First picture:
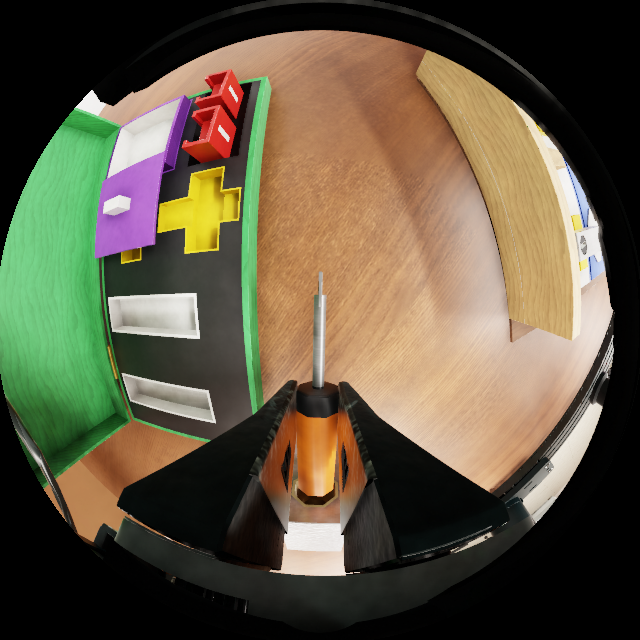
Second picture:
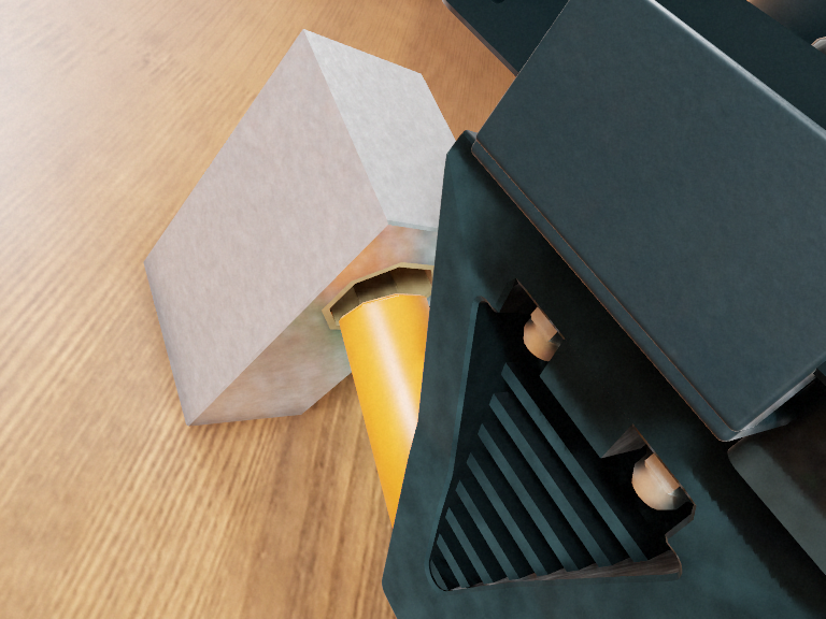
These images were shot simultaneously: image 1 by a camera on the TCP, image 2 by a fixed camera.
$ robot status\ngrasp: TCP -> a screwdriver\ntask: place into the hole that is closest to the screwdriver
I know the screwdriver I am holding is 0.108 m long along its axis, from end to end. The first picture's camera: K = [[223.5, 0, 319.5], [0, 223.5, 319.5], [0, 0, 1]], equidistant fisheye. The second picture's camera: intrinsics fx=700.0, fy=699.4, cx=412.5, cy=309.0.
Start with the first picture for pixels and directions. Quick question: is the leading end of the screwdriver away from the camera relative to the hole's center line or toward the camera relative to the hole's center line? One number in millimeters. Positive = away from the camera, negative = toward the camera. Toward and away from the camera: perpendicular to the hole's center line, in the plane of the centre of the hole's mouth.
0.9
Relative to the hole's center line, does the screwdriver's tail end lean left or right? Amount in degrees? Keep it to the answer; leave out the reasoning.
1 degree right
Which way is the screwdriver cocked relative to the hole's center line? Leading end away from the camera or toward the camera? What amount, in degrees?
8 degrees toward
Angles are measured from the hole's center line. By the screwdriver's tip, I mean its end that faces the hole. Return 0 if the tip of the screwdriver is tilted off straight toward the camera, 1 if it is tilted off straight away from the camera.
0
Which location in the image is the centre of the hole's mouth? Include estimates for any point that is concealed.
(315, 489)
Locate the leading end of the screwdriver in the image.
(315, 485)
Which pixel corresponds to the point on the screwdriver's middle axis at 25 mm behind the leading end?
(316, 451)
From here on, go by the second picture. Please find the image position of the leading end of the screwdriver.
(382, 310)
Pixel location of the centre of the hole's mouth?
(382, 298)
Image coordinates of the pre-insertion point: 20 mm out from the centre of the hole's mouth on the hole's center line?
(418, 385)
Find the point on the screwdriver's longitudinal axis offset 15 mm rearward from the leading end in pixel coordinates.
(402, 379)
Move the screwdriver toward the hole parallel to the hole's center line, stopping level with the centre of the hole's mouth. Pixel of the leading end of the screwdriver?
(378, 300)
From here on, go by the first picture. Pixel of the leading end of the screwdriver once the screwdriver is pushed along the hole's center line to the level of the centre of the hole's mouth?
(315, 487)
